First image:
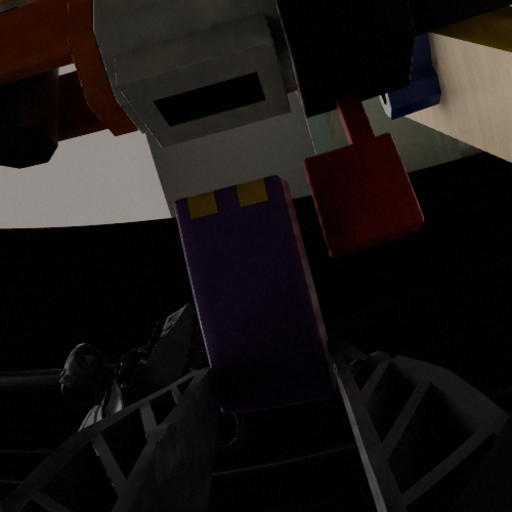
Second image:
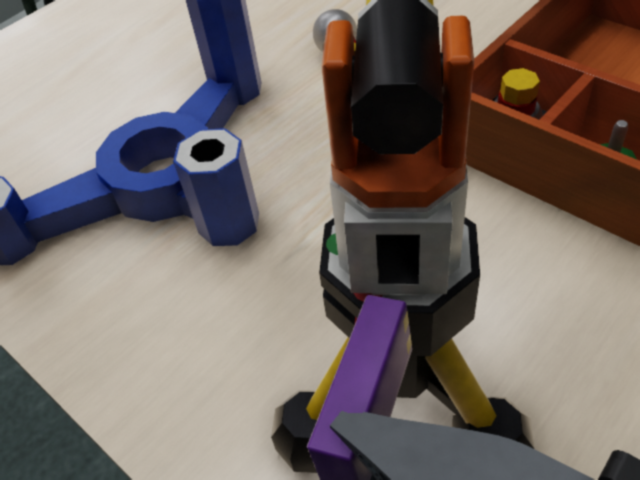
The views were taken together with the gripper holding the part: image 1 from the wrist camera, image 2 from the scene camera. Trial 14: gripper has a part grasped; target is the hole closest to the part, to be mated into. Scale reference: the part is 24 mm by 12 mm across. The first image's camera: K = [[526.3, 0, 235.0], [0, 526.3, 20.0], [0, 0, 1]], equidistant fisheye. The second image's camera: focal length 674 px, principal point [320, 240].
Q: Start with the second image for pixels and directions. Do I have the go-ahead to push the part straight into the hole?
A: Not yet. Tilt the part's back end 15° right, pivoting on its leading end. Twist it 5° clockwise, as seen from its back end. Shift the part 0.0020 m right. Then push it straight in.
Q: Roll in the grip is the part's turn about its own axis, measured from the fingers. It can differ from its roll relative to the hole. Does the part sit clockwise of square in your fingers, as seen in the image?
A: No
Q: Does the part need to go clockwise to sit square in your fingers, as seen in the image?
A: Yes
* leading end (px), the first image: [231, 189]
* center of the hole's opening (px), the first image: [211, 101]
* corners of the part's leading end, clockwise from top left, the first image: [171, 199], [279, 172], [287, 178], [189, 203]
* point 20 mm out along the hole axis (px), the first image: [226, 175]
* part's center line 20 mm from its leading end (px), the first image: [251, 276]
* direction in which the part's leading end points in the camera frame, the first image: [-0.22, -0.88, 0.43]
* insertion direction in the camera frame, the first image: [-0.19, -0.73, 0.65]
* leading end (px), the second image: [390, 321]
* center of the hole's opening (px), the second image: [398, 260]
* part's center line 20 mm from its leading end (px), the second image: [370, 378]
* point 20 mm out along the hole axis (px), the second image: [397, 313]
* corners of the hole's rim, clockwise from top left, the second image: [375, 234], [420, 234], [419, 284], [377, 284]
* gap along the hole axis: 0.0227 m
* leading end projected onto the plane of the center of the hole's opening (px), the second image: [391, 260]
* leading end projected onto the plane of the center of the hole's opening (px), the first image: [213, 104]
